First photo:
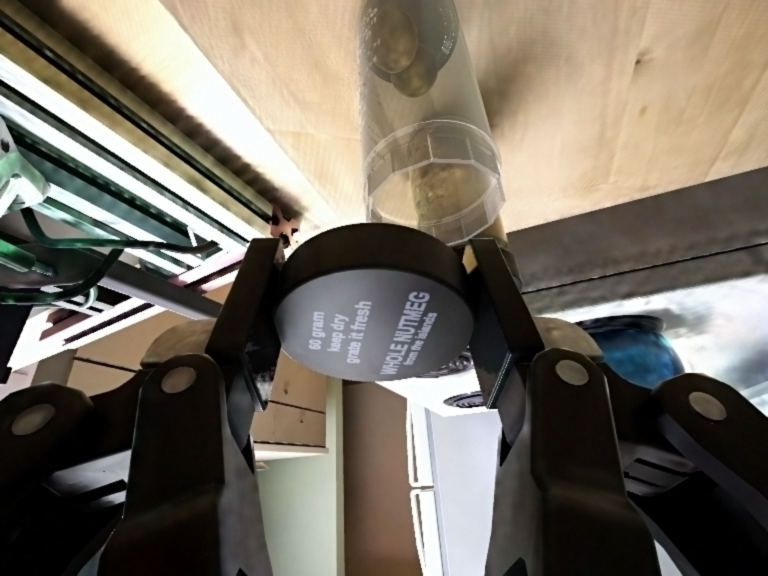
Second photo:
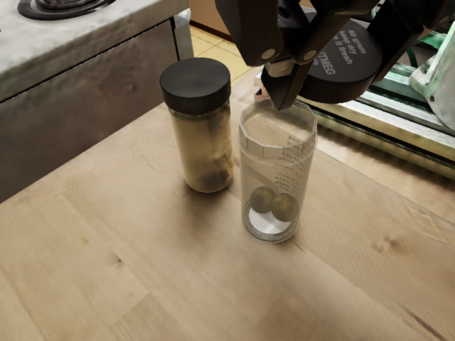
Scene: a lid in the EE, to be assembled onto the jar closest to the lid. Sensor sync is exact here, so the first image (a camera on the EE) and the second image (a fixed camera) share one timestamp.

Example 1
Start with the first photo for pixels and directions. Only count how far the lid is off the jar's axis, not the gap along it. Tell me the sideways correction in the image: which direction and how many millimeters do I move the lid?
Right, 20.1 mm
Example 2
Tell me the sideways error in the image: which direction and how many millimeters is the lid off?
Left, 20.1 mm
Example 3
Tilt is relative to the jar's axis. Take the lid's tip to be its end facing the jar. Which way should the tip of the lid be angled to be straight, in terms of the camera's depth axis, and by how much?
Toward the camera, 13.0°
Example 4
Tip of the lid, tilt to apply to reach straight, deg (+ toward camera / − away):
13.0°
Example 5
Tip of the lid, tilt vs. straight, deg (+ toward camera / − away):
-13.0°
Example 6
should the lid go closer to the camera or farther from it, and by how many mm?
farther from the camera, 6.6 mm
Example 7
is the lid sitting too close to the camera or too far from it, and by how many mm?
too close to the camera, 6.6 mm
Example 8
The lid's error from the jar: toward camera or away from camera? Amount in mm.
Toward camera, 6.6 mm.
